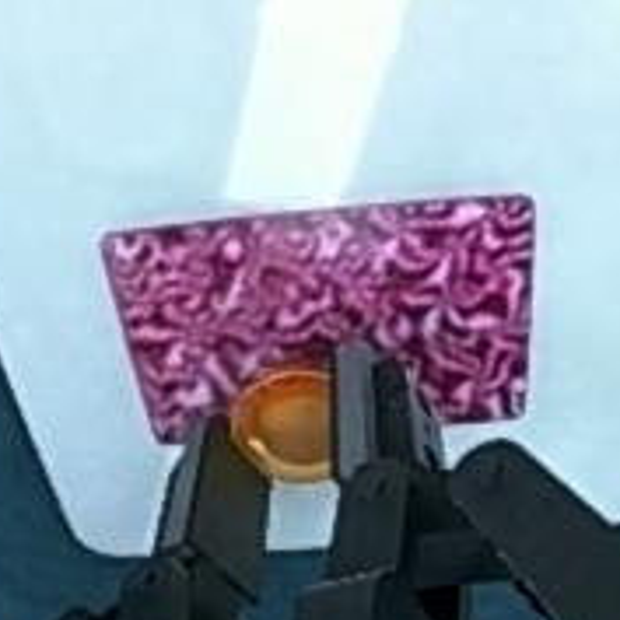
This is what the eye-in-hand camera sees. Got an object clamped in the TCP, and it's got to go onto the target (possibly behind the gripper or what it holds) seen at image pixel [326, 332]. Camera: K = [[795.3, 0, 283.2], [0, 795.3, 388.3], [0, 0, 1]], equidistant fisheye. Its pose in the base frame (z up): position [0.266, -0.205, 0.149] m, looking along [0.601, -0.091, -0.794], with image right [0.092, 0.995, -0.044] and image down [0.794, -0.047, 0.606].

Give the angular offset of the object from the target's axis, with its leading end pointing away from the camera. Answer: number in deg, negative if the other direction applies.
-1
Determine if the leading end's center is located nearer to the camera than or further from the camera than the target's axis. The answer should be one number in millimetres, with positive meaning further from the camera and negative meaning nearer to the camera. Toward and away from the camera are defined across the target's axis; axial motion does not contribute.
14.2
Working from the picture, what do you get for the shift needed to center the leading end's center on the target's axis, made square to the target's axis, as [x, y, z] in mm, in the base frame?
[-13.7, 5.7, 0.0]
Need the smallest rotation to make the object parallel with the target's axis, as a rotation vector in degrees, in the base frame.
[0, -1, 0]
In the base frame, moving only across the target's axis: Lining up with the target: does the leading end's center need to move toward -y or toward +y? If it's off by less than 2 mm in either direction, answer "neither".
+y
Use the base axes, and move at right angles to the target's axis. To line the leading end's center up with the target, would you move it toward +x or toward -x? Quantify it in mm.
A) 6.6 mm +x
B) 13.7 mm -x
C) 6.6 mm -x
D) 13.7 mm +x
B
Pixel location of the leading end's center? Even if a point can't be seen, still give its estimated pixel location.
(303, 418)
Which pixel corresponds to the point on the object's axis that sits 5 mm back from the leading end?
(303, 433)
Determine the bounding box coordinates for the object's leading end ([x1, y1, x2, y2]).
[233, 361, 373, 468]
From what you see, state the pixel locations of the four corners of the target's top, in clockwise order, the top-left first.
(94, 234), (536, 193), (525, 420), (156, 447)
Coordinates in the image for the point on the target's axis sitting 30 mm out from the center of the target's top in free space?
(326, 423)
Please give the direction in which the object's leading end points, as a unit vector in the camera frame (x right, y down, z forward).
[0.05, -0.62, 0.78]
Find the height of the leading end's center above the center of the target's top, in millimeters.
11.3 mm
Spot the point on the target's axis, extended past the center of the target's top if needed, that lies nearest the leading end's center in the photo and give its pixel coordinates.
(326, 363)
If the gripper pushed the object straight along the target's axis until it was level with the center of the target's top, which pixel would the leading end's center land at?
(305, 385)
